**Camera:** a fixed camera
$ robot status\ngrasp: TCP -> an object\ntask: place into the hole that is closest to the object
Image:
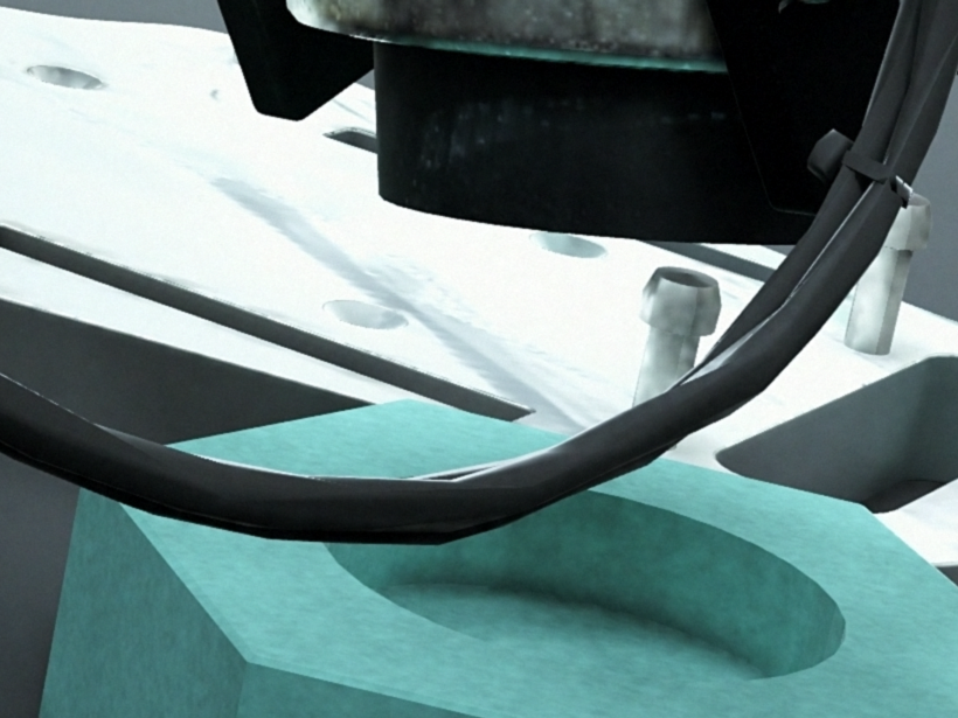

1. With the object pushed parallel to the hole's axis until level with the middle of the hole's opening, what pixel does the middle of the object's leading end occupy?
[557, 568]
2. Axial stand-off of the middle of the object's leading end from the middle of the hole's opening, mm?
46.4 mm
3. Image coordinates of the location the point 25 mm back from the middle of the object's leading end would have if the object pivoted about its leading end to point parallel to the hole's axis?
[675, 15]
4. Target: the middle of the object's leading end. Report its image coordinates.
[632, 213]
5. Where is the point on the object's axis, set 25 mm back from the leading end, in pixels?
[646, 7]
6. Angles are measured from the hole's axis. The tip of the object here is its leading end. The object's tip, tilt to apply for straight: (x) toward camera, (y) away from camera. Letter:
y
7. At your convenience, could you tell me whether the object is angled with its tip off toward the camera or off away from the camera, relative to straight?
Toward
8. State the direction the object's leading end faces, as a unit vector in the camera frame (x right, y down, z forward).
[-0.06, 0.99, 0.15]
